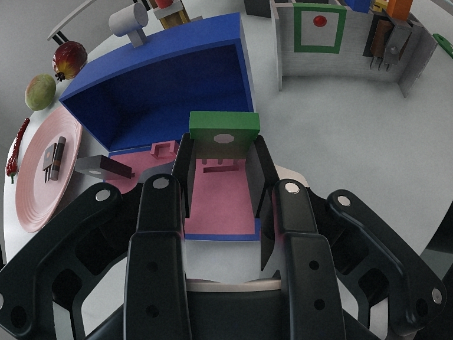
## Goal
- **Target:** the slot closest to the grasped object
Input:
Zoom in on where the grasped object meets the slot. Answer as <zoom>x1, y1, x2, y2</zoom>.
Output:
<zoom>120, 90, 260, 230</zoom>
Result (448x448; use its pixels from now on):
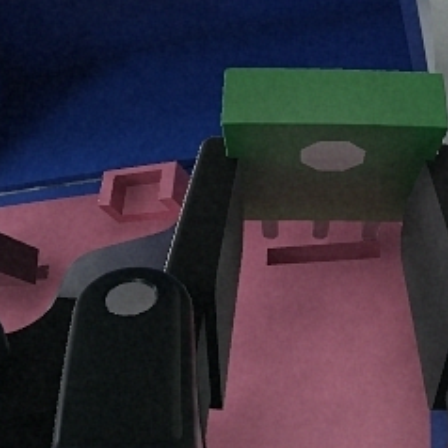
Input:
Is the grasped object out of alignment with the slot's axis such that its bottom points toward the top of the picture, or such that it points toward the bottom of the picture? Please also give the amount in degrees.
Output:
2° up
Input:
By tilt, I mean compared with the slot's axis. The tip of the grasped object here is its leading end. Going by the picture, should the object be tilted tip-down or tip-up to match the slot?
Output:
tip-down
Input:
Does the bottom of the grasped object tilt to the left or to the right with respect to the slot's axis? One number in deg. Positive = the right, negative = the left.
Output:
-17
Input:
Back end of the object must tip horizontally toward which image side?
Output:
Left
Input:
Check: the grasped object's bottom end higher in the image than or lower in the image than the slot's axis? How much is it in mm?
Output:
2.2 mm higher
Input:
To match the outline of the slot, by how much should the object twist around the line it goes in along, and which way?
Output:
Clockwise, 2°.
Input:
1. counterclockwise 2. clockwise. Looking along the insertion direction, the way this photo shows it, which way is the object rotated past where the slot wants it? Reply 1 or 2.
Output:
1
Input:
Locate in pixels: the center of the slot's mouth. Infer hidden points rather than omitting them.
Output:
[322, 253]
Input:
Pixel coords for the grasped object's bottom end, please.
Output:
[319, 237]
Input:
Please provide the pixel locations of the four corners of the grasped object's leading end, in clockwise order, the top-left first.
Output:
[267, 232], [370, 233], [371, 241], [266, 241]
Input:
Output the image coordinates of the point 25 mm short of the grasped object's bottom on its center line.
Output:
[325, 186]
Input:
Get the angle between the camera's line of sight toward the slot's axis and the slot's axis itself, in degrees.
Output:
26
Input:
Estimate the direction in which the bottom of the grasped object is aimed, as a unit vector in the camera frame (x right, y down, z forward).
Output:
[-0.07, 0.32, 0.94]
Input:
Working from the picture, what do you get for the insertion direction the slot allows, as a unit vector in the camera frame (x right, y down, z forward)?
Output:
[0.22, 0.35, 0.91]
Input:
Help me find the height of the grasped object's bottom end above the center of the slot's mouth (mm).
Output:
3.5
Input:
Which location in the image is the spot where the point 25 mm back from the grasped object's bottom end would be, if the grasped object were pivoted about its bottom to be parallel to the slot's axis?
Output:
[283, 183]
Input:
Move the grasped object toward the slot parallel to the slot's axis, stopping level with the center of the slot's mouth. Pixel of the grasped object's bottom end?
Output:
[323, 243]
